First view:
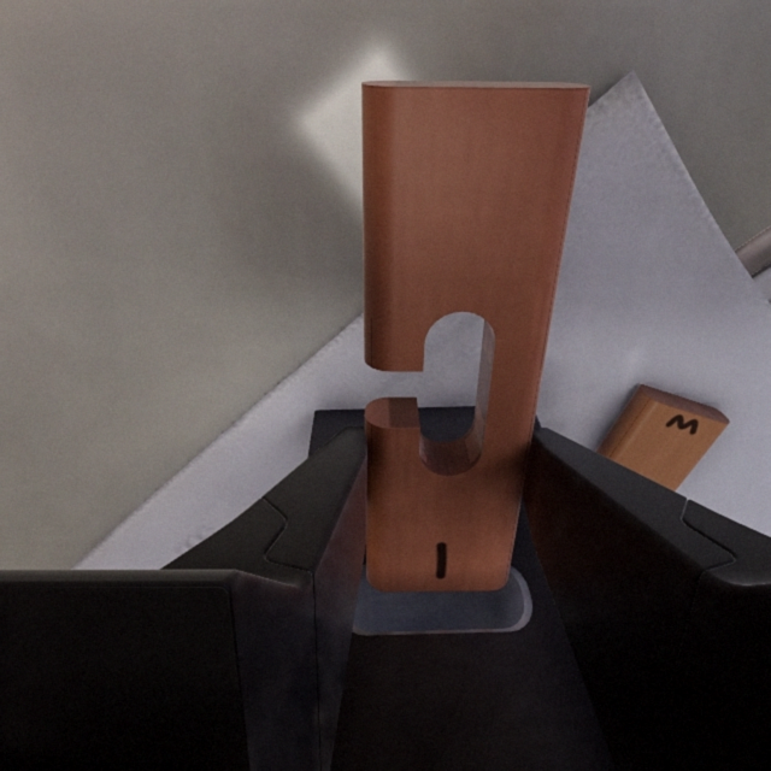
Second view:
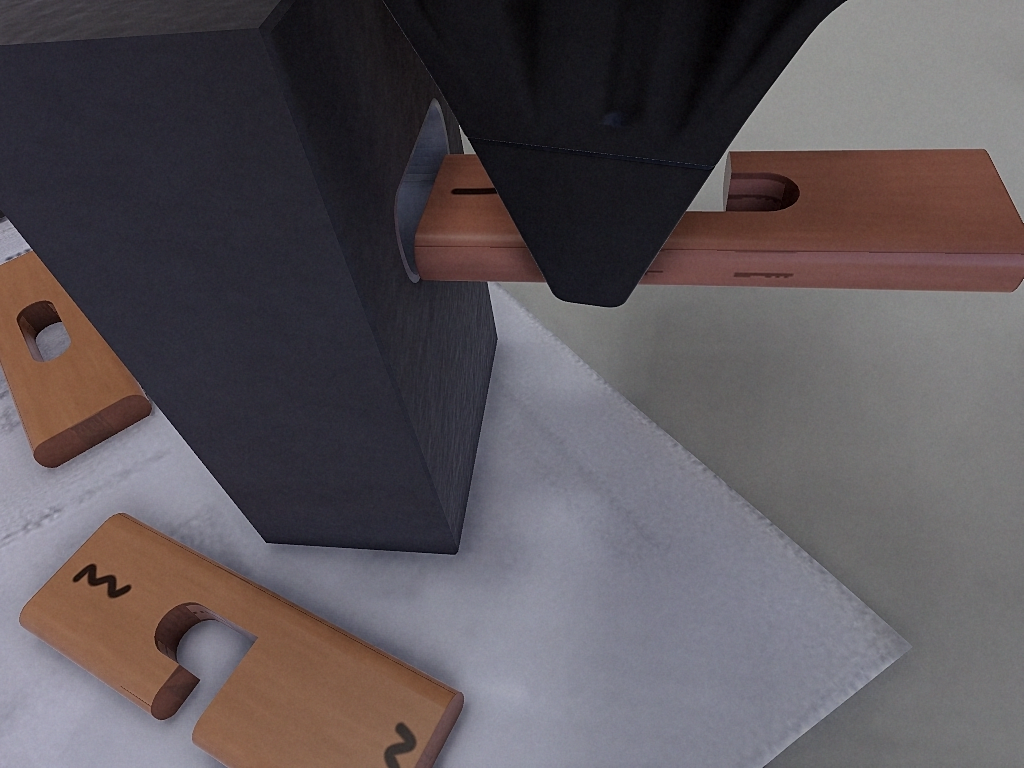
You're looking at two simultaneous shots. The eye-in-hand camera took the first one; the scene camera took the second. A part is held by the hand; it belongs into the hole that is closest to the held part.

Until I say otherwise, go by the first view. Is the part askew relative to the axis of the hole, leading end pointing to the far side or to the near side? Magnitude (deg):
near side, 1°
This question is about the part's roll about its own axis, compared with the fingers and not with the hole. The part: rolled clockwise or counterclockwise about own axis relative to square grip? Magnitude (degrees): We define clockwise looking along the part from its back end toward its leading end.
0°
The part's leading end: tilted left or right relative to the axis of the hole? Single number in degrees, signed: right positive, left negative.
-2
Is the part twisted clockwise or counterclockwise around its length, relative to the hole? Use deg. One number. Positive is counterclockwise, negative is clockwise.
0
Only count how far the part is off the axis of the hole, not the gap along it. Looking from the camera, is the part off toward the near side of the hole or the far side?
Far side
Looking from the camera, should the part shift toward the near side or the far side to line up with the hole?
Near side
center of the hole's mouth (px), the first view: [434, 595]
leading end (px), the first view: [437, 572]
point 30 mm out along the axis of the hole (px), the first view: [438, 478]
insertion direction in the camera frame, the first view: [0.02, 0.85, 0.52]
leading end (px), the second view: [436, 214]
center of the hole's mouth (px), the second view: [426, 187]
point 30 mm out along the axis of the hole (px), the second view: [601, 182]
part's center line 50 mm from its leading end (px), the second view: [730, 216]
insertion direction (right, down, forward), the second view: [-0.99, -0.02, 0.16]
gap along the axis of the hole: 1.0 mm
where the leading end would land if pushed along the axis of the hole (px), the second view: [430, 214]
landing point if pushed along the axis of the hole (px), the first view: [436, 575]
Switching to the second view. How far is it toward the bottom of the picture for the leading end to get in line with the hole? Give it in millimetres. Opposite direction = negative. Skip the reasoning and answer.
-4.7
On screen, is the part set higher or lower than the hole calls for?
lower
